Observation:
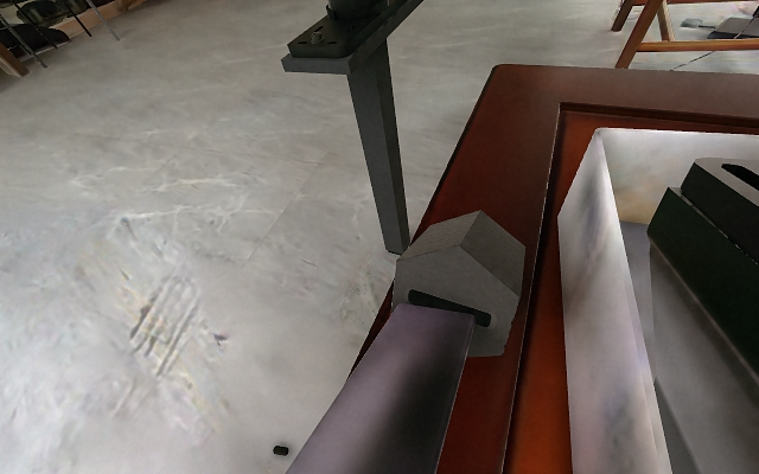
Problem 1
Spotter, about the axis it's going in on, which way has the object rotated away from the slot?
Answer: Counterclockwise

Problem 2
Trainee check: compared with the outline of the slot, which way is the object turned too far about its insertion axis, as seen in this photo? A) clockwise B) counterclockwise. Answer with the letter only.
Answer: B

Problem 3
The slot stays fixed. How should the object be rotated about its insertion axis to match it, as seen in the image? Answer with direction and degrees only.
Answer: clockwise 11 degrees

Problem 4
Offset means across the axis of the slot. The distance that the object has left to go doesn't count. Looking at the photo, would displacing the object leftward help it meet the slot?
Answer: No

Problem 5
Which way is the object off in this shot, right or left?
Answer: It's off to the left.

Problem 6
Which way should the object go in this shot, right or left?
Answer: It should go right.

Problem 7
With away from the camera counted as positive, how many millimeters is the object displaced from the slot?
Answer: 2.4 mm
